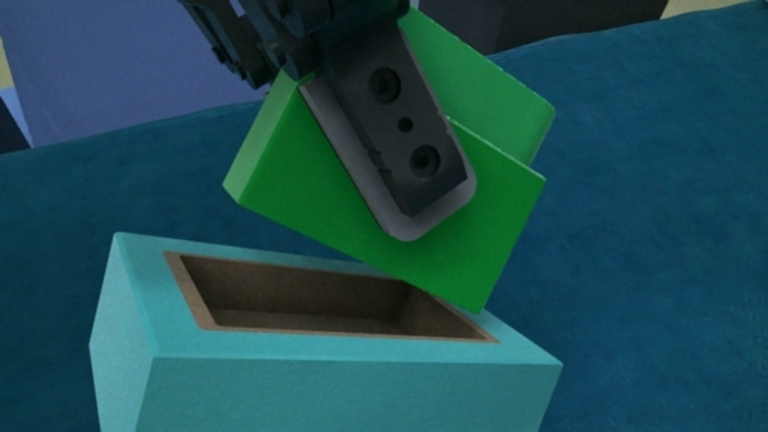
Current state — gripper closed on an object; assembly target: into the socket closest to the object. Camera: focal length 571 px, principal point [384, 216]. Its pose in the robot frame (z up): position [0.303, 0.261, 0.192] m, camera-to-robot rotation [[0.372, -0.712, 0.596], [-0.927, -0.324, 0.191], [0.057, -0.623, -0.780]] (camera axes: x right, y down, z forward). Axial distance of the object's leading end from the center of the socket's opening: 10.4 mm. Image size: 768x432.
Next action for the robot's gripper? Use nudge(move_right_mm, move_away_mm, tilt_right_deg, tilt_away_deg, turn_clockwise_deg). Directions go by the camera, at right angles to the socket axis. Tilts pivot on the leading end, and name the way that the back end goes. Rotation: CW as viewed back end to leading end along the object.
nudge(0.8, -5.3, -10, -10, -11)
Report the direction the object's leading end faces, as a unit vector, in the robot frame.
[-0.81, 0.12, -0.57]
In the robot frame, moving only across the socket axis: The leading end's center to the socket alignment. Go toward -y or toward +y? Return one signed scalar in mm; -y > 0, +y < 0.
+2.0
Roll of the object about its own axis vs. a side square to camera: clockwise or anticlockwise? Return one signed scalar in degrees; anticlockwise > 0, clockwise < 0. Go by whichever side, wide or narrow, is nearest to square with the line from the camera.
+22
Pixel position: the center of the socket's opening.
[337, 298]
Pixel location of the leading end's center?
[349, 249]
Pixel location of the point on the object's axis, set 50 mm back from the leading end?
[444, 61]
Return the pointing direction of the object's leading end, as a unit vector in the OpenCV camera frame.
[-0.45, 0.89, -0.01]
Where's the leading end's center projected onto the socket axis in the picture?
[350, 256]
